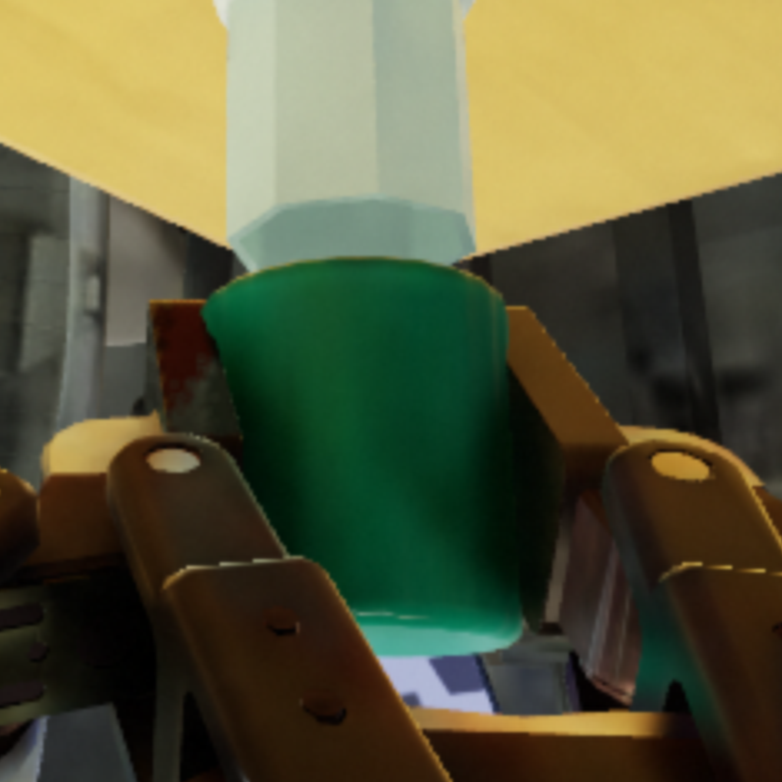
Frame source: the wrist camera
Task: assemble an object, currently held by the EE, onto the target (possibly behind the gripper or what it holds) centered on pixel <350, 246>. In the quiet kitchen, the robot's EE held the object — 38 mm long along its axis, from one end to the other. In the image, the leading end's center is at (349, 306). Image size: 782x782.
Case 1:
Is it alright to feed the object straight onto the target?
Yes. It's lined up and straight, so slide it straight on.
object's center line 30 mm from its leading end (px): (357, 565)
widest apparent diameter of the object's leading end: 305 px
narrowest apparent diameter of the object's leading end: 101 px
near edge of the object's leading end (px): (347, 250)
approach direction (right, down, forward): [0.05, -0.94, 0.35]
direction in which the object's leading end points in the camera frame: [0.05, -0.94, 0.34]
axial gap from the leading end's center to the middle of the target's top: 7.3 mm
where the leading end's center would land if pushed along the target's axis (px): (347, 248)
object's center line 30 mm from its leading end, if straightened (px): (356, 564)
